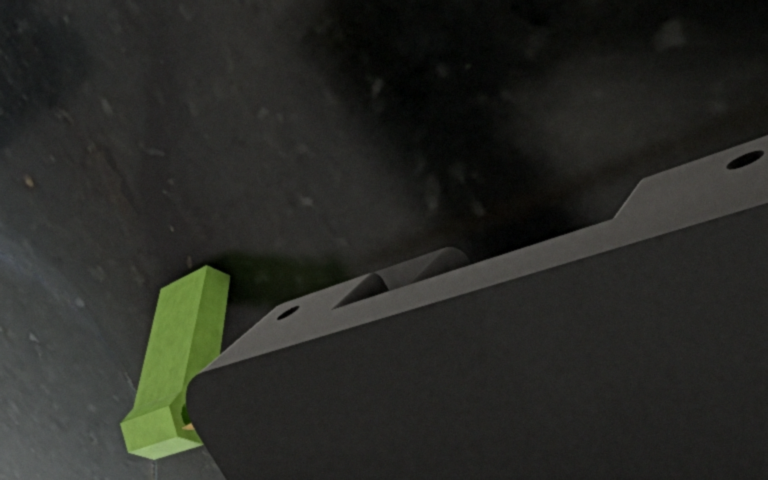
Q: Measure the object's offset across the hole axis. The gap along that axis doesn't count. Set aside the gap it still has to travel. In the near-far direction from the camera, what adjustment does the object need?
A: Move it farther from the camera.

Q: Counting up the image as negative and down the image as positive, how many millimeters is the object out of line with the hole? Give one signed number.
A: +3 mm

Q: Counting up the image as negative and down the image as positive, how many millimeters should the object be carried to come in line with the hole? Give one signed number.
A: -3 mm

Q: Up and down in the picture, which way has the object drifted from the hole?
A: Down
